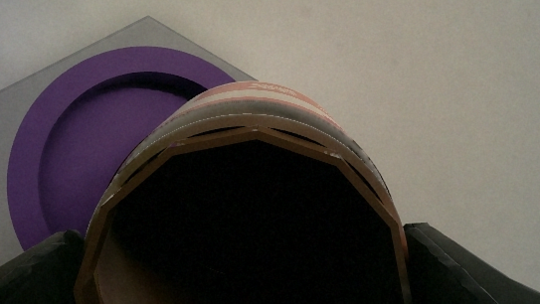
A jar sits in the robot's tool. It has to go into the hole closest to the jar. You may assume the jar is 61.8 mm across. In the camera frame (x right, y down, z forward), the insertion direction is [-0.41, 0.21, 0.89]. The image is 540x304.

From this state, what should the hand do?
Swing the jar's back end 9° up in the image and 25° away from the camera, pivoting on its leading end. Move the jar 11.6 mm up in the image and 23.2 mm towards the camera. Then guide it straight in.

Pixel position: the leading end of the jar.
[252, 184]

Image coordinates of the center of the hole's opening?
[154, 178]

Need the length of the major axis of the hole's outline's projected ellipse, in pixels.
221 px

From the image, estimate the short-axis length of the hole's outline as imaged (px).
219 px

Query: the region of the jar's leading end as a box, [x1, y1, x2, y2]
[152, 86, 350, 280]

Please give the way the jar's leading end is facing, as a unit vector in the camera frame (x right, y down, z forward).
[-0.06, -0.07, 1.00]

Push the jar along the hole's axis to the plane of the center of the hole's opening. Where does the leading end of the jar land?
[236, 188]
